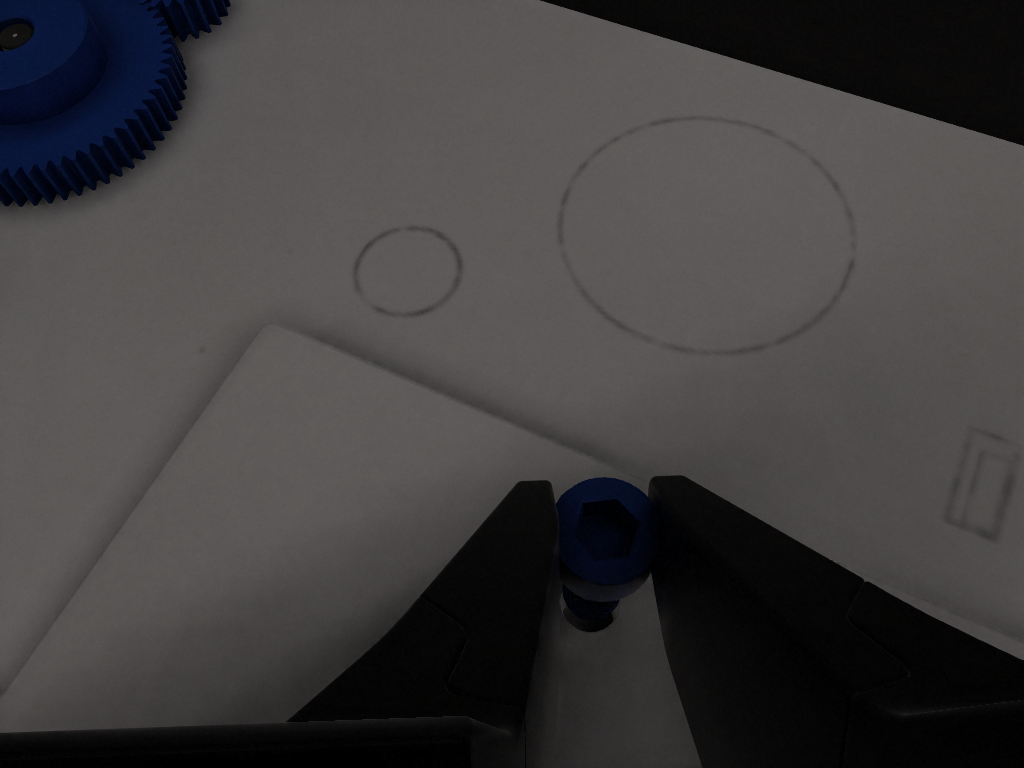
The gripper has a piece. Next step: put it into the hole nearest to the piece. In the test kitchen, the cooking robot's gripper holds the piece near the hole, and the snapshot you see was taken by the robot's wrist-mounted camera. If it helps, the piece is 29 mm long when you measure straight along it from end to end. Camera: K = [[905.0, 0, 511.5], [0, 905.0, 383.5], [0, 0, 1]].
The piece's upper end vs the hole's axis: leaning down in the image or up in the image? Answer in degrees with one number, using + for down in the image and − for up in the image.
+1
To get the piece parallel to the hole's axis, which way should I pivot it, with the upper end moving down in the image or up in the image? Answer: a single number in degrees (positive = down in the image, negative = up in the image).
-1
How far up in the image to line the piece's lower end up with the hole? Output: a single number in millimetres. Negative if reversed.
+1.5
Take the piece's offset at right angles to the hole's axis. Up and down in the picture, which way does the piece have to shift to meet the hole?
Up
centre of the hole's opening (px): [589, 602]
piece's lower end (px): [591, 591]
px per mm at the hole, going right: 6.4
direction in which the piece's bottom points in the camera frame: [0.02, 0.46, 0.89]
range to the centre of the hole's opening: 14.5 cm
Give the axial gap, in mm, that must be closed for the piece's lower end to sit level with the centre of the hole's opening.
Hard to tell from nearly end-on: about 2 to 18 mm. A side view would settle it.
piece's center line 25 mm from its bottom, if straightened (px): [598, 535]
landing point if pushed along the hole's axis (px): [588, 612]
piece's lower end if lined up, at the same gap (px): [592, 580]
